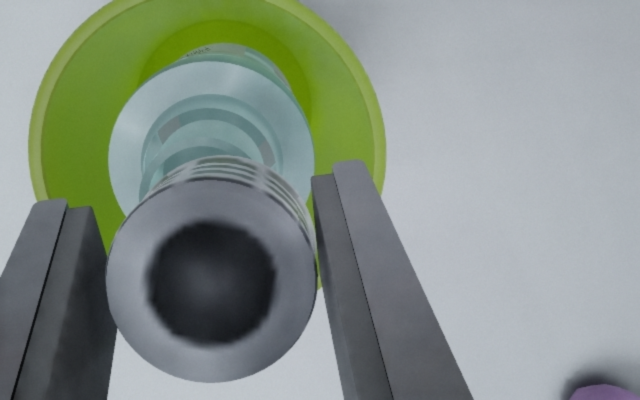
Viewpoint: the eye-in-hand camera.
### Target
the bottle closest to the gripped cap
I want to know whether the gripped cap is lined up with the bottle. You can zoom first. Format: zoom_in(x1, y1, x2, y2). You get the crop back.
zoom_in(120, 80, 430, 390)
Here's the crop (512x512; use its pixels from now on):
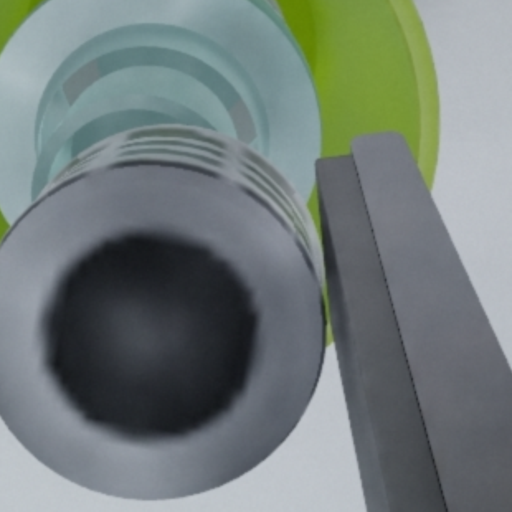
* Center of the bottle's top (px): [137, 198]
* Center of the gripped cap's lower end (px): [172, 275]
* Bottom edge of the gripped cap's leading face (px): [175, 421]
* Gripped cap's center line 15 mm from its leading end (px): [159, 311]
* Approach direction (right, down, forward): [-0.10, -0.23, 0.97]
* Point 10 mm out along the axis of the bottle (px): [131, 225]

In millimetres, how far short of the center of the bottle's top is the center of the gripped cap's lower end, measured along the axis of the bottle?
Unclear when looking along the axis: about 1 to 13 mm. A look from the side would help.
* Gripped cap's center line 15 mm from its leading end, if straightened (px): [167, 331]
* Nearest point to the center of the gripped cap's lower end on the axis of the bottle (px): [133, 218]
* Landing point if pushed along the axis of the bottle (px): [174, 252]

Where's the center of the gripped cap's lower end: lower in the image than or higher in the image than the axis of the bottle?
Lower

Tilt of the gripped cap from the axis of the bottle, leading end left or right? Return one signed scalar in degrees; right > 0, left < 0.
2

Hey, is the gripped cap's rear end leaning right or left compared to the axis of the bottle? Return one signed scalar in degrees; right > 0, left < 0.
-2

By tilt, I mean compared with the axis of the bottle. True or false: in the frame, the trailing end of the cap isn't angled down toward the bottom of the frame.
True
